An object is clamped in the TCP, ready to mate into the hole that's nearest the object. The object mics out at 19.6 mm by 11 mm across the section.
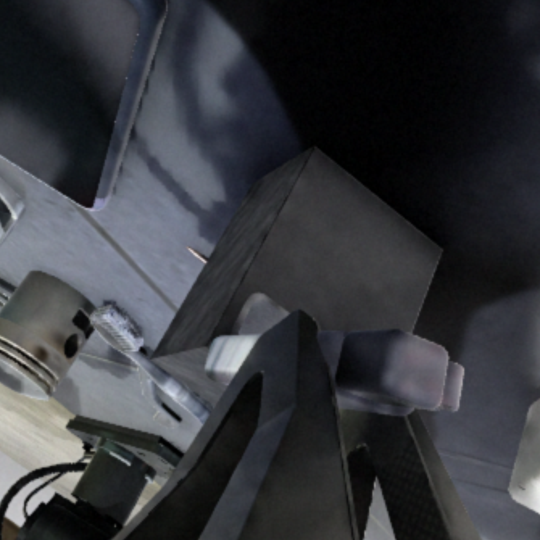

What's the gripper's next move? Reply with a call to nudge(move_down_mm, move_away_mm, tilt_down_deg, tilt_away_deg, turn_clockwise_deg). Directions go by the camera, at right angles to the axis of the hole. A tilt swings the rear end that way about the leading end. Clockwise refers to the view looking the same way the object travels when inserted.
nudge(-4.2, 15.2, -4, 4, 15)

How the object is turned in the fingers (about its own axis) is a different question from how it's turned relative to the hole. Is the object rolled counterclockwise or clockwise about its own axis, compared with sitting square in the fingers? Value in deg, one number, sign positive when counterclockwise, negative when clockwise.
14
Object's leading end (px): [239, 366]
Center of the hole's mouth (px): [279, 342]
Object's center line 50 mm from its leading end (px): [344, 371]
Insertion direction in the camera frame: [-0.43, 0.33, 0.84]
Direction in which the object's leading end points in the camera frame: [-0.37, 0.25, 0.89]
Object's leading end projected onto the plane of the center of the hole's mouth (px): [232, 367]
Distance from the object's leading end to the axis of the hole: 15.7 mm
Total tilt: 6°
